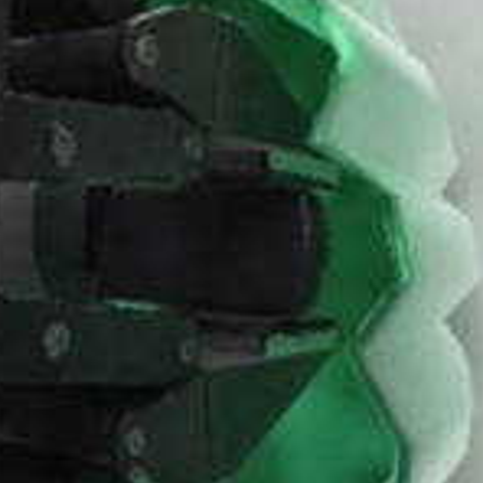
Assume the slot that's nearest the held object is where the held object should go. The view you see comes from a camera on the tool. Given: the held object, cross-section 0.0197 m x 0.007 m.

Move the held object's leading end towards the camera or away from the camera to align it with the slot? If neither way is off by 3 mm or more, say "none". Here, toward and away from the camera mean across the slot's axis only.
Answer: none
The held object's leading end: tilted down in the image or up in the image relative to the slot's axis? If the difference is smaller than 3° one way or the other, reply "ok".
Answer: ok
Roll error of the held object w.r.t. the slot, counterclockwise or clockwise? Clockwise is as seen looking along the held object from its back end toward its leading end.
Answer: clockwise
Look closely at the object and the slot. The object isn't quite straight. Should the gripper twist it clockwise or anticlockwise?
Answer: anticlockwise
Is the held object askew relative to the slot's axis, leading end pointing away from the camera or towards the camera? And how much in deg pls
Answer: away, 11°
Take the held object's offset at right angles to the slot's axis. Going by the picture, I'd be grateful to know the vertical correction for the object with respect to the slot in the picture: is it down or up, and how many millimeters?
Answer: Up, 4.5 mm
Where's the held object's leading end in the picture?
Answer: [112, 245]
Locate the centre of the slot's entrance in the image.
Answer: [101, 217]
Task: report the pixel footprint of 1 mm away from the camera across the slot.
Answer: 3.3
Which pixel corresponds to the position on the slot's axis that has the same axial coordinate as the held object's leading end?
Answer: [112, 218]
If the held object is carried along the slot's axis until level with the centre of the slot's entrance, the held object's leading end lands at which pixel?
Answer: [101, 244]
